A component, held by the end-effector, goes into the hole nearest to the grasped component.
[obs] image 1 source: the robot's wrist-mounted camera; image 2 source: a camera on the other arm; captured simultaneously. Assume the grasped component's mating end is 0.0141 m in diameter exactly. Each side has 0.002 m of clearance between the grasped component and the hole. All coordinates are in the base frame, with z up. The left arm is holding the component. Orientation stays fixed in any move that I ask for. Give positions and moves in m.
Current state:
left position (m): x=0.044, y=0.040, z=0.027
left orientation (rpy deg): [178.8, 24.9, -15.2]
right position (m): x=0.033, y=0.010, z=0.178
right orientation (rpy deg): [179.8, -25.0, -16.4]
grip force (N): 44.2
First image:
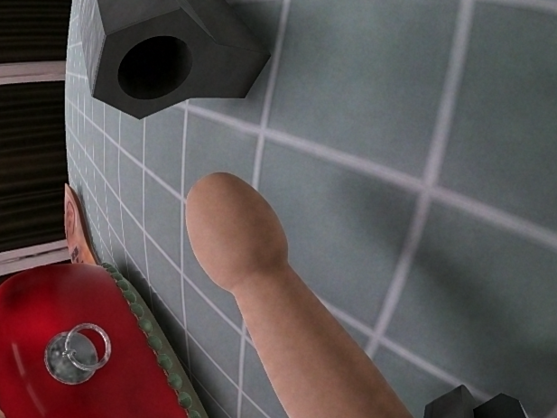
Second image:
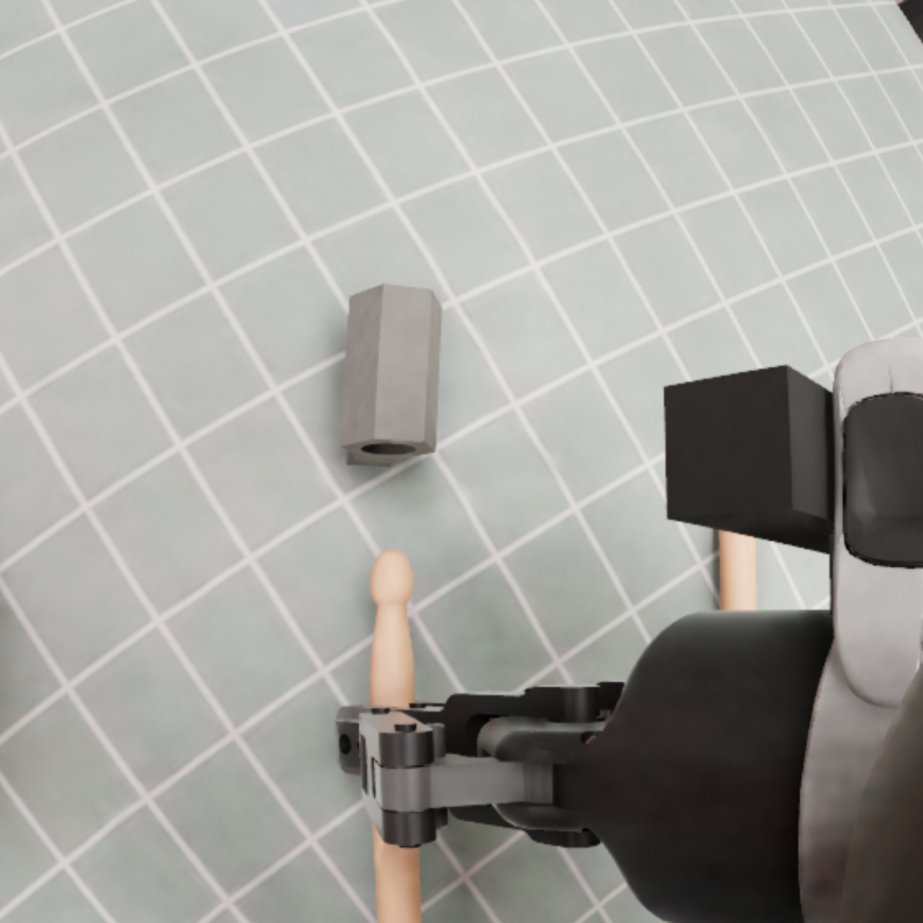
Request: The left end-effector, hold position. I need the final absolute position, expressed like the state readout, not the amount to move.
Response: x=0.044, y=0.040, z=0.027
